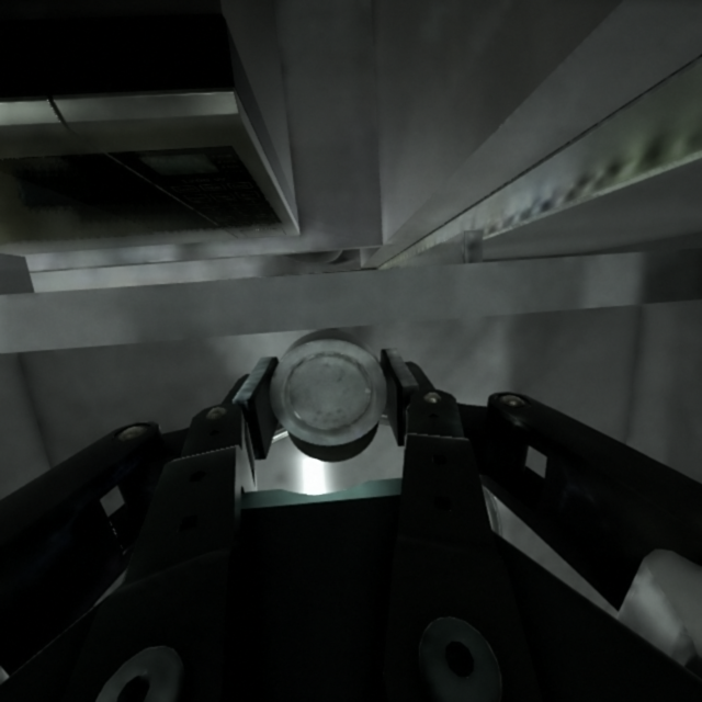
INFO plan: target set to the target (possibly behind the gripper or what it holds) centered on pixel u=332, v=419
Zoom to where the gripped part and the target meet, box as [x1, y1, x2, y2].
[220, 170, 580, 530]
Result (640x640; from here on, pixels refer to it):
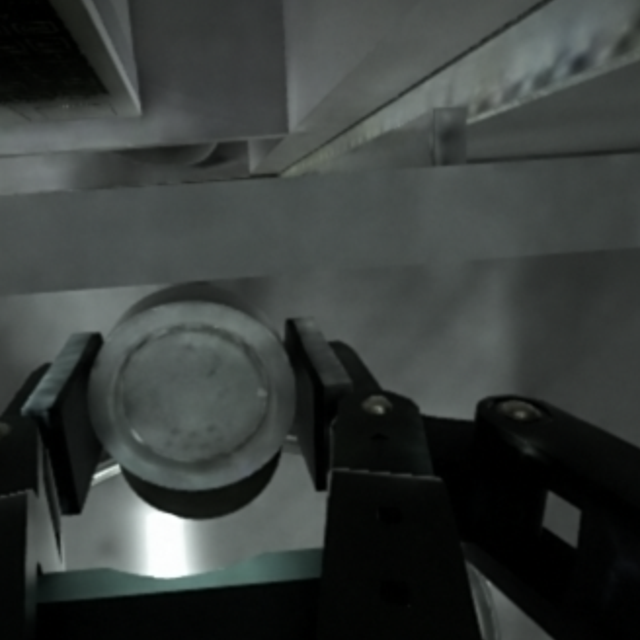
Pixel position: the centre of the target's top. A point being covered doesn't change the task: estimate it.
(199, 444)
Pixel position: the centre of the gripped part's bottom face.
(195, 374)
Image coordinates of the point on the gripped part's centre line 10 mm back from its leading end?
(194, 395)
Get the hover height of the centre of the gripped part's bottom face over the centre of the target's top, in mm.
9.9 mm
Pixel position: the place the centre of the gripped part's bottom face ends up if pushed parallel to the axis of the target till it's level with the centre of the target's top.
(195, 363)
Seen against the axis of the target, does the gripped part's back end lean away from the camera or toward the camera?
away
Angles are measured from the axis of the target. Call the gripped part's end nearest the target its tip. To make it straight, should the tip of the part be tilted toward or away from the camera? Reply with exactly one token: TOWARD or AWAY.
AWAY
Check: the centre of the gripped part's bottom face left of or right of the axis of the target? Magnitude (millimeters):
left, 1.1 mm
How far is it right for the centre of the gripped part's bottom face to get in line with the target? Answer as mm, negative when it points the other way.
1.1
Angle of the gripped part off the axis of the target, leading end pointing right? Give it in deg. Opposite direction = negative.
0.9
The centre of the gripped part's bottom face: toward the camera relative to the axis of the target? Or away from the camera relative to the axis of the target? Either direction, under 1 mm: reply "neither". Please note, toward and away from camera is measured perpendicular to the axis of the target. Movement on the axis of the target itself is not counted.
toward
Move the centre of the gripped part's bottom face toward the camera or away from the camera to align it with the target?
away
